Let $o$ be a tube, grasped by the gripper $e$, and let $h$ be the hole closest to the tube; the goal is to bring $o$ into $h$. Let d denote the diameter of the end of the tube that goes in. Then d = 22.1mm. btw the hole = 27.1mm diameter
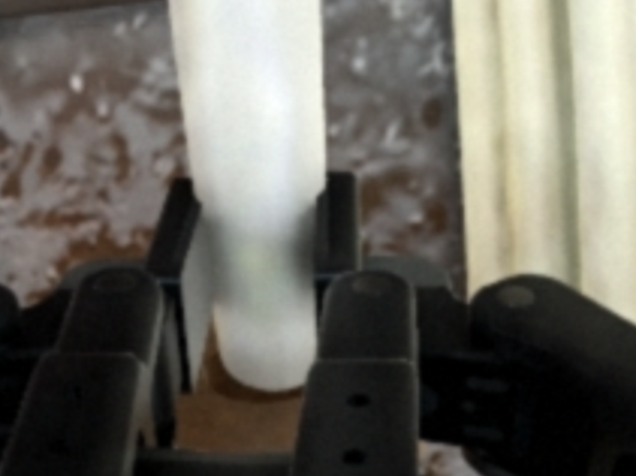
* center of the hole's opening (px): (268, 367)
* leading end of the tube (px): (275, 347)
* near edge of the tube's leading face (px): (280, 391)
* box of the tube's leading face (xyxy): [220, 307, 331, 391]
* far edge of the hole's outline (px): (265, 336)
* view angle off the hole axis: 59 degrees
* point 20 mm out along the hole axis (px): (260, 283)
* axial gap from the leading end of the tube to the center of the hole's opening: 7.8 mm
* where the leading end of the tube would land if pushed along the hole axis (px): (278, 380)
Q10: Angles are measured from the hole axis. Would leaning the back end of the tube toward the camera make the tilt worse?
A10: Yes
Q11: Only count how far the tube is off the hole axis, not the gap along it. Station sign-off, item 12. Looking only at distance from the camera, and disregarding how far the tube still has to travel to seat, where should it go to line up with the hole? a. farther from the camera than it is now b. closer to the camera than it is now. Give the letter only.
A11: a
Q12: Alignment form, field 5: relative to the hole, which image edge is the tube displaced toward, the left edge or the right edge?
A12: Right edge
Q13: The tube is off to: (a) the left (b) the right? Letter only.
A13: b
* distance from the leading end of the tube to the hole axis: 5.7 mm
